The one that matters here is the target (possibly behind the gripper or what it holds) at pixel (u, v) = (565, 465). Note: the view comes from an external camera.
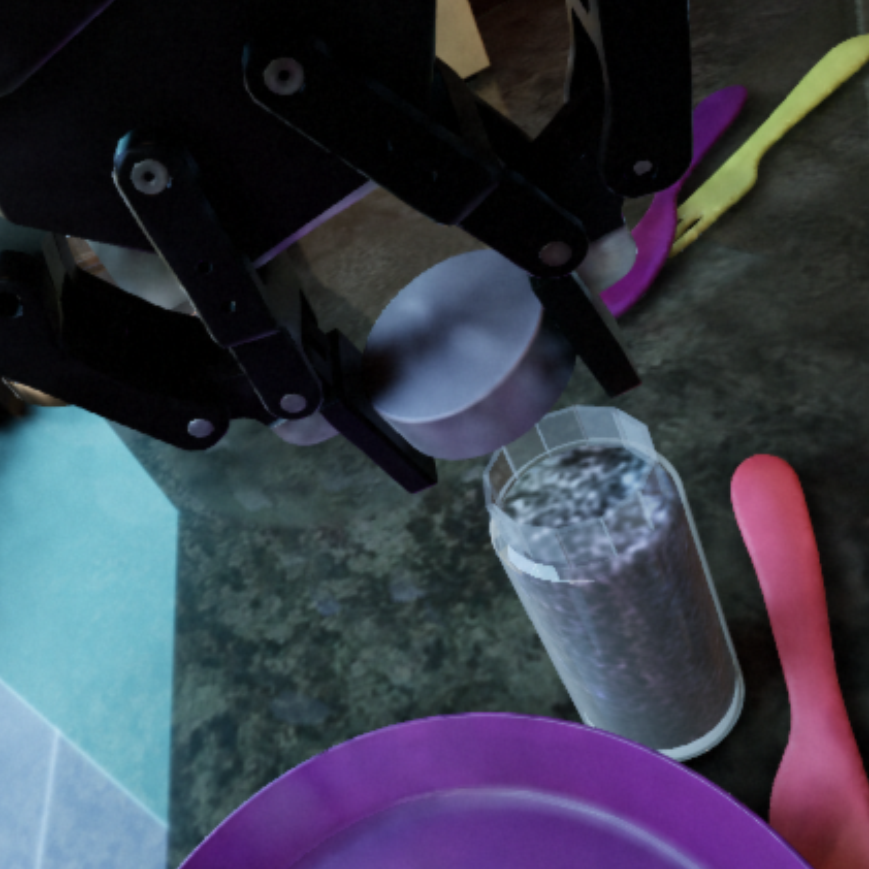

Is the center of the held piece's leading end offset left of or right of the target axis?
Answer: Left

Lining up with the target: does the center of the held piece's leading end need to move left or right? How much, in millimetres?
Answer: 8 mm right

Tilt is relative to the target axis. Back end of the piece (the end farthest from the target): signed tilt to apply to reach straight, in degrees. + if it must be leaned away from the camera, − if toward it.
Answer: 8°

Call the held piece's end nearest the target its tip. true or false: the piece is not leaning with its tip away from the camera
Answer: false

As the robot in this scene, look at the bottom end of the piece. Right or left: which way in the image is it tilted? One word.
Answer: right

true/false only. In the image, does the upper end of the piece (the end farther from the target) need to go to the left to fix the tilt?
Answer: false

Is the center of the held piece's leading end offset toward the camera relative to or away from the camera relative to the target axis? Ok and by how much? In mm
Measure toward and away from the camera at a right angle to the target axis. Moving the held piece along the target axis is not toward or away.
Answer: 13 mm away
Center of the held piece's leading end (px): (482, 372)
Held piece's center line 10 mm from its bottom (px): (458, 345)
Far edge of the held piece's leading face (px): (455, 312)
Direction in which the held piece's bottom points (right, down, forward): [0.60, 0.51, 0.62]
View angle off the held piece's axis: 47°
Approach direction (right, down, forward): [0.43, 0.69, 0.58]

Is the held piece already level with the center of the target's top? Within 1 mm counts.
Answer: No
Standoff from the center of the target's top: 21 mm
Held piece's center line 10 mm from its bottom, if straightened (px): (466, 336)
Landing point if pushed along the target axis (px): (513, 442)
